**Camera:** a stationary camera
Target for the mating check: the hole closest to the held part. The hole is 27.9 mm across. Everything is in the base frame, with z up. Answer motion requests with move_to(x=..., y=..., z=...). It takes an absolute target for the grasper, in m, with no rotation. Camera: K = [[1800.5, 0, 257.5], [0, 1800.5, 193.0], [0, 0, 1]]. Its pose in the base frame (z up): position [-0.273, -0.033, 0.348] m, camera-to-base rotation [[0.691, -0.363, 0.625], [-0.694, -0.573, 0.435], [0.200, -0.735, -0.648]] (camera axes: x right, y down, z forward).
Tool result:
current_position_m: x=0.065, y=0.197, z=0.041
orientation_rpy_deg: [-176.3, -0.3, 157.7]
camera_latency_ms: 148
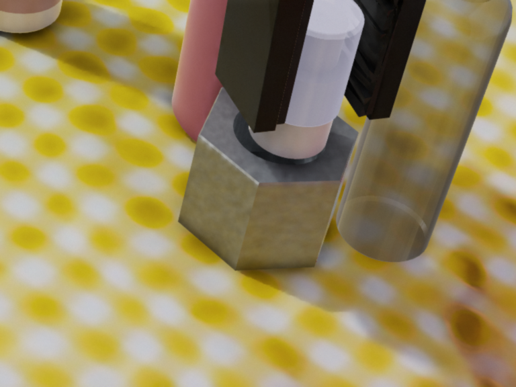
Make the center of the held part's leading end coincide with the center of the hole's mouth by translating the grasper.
move_to(x=0.066, y=0.200, z=0.038)
